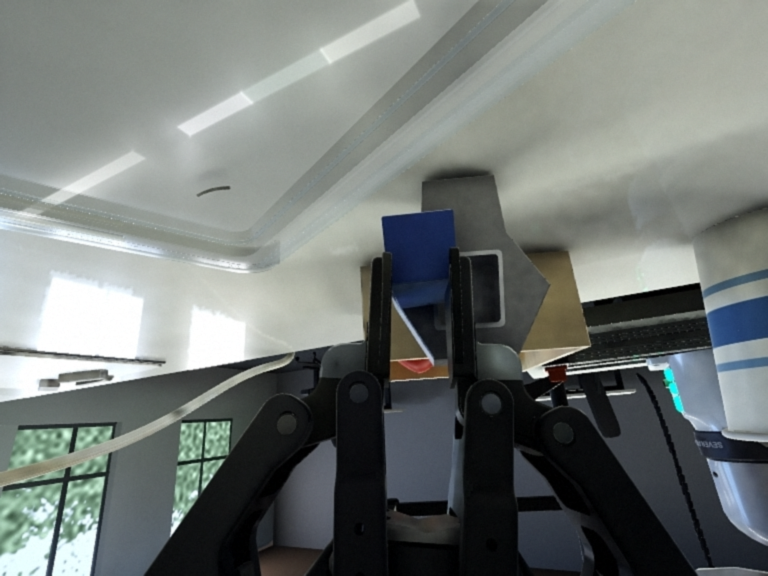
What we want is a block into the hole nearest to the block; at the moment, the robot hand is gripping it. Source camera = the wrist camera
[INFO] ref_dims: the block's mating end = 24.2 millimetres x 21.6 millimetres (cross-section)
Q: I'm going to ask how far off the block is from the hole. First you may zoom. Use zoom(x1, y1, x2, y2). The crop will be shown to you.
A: zoom(300, 140, 540, 380)
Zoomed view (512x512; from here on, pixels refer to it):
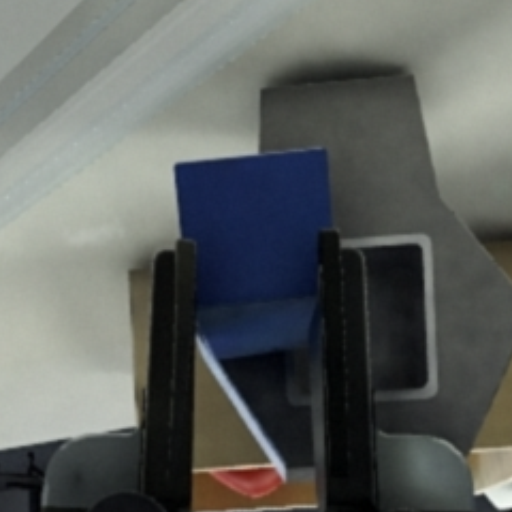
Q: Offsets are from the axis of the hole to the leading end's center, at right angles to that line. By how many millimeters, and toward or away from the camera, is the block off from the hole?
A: 2.4 mm away from the camera.
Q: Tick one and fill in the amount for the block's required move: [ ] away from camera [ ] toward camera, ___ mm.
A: Toward camera, 2.4 mm
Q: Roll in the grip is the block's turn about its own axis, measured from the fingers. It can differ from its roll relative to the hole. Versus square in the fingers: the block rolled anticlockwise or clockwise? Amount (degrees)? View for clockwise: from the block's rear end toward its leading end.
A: anticlockwise, 9°
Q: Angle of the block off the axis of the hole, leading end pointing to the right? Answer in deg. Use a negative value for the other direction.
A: -1
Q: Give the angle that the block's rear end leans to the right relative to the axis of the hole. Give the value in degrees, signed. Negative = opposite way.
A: 1
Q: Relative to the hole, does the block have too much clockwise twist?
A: No.
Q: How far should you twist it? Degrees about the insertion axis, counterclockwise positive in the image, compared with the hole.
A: -5
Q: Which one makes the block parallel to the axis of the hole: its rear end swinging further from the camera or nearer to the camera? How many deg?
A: 0°
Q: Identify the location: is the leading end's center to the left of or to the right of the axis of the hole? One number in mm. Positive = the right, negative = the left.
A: -18.4
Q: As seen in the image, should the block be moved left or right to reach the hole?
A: Right
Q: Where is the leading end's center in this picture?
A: (259, 291)
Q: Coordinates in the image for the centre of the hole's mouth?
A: (360, 317)
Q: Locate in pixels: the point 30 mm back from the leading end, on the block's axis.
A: (257, 220)
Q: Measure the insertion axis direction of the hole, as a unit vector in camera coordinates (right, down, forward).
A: [0.12, 0.31, 0.94]
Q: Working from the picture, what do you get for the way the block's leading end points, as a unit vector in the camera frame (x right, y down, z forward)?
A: [0.10, 0.32, 0.94]
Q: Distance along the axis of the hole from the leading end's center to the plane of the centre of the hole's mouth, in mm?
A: 2.5 mm
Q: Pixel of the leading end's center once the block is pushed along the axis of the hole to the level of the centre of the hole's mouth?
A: (259, 295)
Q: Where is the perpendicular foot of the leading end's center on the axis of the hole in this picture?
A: (361, 313)
